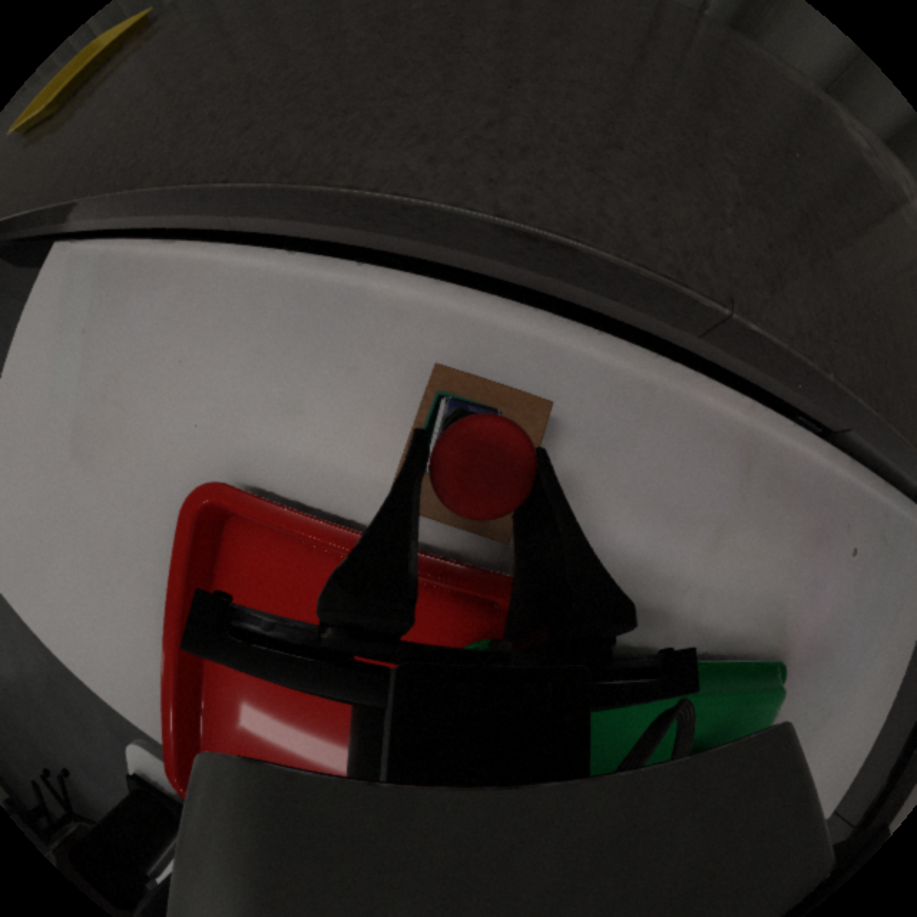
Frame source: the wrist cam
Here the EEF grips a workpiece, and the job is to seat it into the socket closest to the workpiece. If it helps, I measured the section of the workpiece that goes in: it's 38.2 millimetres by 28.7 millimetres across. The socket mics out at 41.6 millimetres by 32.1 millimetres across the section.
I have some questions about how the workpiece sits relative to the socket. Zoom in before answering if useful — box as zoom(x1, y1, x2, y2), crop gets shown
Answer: zoom(320, 290, 560, 530)
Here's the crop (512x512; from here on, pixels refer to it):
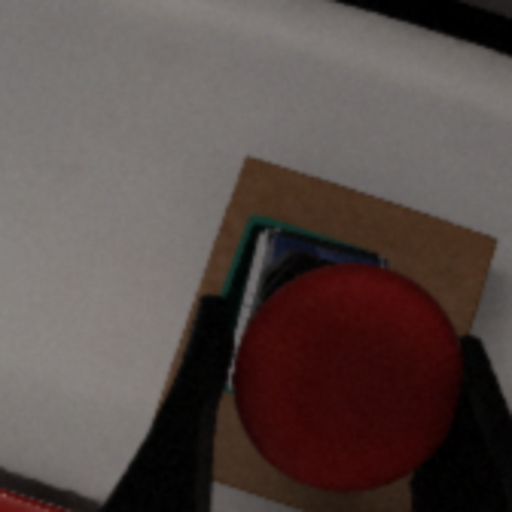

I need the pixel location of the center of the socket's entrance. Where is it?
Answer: (285, 316)

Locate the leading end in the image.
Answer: (299, 313)

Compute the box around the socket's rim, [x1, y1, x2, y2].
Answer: [198, 220, 371, 414]

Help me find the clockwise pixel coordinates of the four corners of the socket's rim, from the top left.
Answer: (252, 220), (371, 259), (319, 414), (198, 374)

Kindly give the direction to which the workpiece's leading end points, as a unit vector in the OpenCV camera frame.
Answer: [-0.12, -0.21, 0.97]

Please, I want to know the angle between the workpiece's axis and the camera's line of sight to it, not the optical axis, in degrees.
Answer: 12

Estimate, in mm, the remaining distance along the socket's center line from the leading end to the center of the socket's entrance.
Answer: Unclear from nearly end-on: roughly 3 to 25 mm. A look from the side would settle it.

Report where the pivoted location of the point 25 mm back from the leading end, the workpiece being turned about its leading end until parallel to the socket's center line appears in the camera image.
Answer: (300, 297)

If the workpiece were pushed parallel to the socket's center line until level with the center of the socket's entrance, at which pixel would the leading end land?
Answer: (299, 318)

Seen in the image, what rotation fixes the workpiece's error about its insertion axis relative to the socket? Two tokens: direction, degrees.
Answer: clockwise 5

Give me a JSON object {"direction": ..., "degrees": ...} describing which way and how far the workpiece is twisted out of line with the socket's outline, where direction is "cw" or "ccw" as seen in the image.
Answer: {"direction": "ccw", "degrees": 5}

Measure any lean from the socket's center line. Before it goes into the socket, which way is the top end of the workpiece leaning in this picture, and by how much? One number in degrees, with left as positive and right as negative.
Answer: -7°

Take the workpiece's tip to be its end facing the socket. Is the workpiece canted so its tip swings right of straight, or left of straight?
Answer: Left

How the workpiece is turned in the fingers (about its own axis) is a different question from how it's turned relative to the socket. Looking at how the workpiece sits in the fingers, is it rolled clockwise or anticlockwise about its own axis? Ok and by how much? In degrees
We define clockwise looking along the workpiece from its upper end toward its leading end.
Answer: 3° clockwise

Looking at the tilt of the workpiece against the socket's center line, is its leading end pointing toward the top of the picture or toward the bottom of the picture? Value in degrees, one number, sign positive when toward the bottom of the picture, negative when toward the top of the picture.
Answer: -17

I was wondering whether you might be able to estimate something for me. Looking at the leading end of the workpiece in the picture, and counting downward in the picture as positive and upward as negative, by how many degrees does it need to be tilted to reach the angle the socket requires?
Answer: +17°

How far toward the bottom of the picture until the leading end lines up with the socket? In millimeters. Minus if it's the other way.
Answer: -0.5
